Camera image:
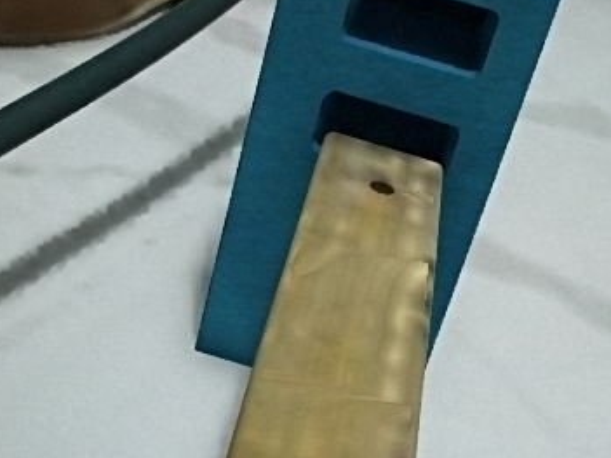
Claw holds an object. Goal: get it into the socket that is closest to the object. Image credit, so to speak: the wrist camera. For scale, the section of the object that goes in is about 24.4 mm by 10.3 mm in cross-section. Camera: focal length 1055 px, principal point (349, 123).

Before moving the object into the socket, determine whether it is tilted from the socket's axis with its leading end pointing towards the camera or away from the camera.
away

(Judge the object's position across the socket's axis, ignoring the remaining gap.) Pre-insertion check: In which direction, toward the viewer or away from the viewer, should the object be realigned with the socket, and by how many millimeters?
Toward the viewer, 2.2 mm

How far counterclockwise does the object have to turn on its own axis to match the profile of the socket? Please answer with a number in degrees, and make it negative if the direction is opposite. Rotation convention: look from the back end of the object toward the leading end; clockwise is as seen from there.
+0.4

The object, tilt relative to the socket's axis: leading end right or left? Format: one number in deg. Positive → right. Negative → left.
-0.9

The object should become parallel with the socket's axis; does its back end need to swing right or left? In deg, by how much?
left, 0.9°

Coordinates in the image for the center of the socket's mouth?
(384, 139)

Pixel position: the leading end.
(379, 165)

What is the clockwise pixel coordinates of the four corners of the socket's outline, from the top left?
(325, 87), (462, 128), (441, 189), (308, 150)

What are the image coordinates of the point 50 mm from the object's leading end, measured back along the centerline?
(349, 302)

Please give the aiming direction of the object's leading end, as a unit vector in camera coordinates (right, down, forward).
[0.12, -0.40, 0.91]

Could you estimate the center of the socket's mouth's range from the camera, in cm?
21.8 cm

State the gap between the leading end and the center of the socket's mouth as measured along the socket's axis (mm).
7.3 mm

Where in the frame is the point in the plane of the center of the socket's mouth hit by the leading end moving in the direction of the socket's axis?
(383, 149)

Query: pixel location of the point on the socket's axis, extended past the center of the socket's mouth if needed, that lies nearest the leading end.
(380, 155)

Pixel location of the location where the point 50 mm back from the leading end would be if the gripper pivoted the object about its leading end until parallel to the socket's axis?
(342, 308)
